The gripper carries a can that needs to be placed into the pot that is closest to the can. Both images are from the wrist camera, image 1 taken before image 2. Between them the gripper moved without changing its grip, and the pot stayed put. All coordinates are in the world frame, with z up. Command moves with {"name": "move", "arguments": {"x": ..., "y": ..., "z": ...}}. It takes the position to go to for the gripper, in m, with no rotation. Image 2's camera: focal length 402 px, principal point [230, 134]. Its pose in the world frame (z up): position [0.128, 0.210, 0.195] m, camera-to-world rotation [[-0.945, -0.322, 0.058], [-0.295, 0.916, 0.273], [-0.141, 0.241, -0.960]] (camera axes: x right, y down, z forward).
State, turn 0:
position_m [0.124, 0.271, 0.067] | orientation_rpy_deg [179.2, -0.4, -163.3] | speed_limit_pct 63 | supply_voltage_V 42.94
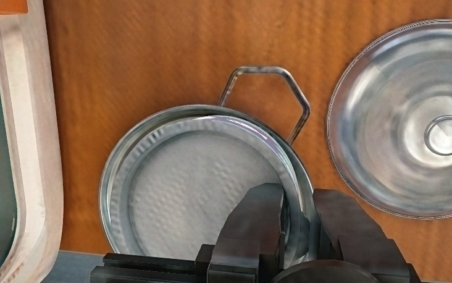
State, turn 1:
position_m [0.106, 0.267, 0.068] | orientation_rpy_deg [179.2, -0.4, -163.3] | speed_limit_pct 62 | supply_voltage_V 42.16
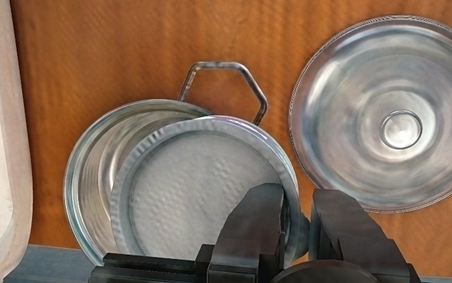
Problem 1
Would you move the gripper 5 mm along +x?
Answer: {"name": "move", "arguments": {"x": 0.111, "y": 0.267, "z": 0.068}}

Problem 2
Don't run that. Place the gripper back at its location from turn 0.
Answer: {"name": "move", "arguments": {"x": 0.124, "y": 0.271, "z": 0.067}}
